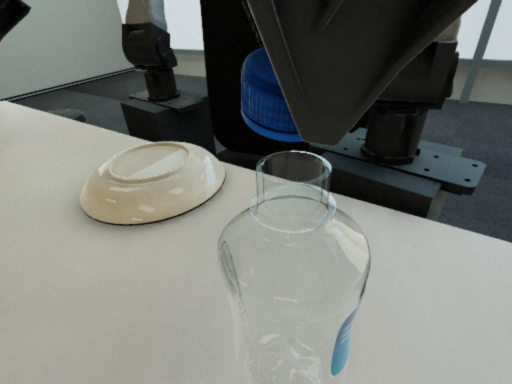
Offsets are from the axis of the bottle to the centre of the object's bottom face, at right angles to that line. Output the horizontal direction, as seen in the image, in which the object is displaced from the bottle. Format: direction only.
left

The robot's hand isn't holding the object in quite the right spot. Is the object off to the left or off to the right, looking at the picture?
It's off to the left.

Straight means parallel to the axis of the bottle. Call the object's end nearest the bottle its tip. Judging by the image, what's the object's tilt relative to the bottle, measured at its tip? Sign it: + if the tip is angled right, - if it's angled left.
-6°

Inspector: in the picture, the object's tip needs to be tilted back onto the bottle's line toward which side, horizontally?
Right

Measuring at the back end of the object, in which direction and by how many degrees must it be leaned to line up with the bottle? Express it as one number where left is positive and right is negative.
+6°

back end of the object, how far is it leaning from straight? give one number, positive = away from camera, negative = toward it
-16°

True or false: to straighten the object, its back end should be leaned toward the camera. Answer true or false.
false

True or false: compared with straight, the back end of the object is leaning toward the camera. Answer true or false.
true

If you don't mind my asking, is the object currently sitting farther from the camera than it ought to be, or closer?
farther
